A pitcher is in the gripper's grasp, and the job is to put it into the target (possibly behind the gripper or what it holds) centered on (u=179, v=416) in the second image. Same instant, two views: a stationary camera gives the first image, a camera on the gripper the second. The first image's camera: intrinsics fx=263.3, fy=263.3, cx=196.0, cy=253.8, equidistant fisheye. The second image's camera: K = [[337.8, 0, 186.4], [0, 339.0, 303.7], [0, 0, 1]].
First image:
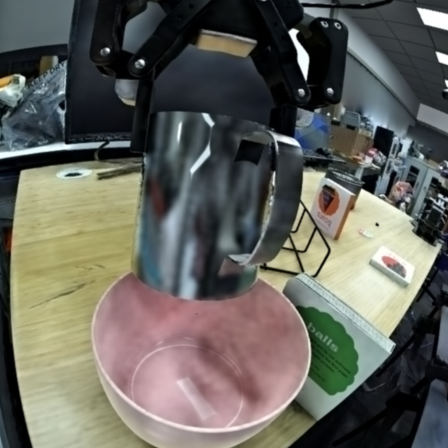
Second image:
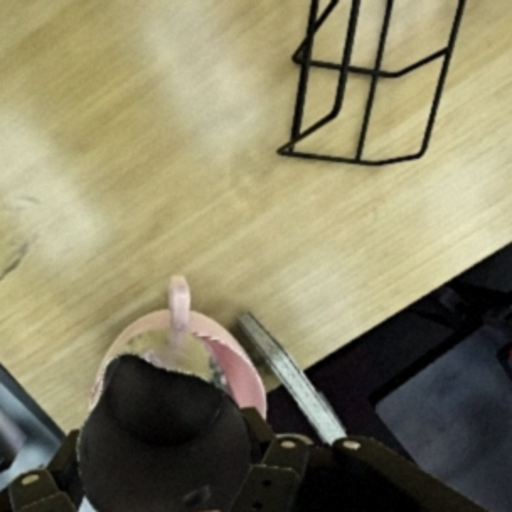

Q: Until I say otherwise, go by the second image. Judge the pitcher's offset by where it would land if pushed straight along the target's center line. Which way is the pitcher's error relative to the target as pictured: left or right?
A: Left
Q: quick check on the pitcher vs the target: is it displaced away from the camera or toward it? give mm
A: toward the camera, 31.5 mm
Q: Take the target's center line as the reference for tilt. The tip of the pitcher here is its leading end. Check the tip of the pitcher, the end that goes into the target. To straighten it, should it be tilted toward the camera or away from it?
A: Toward the camera
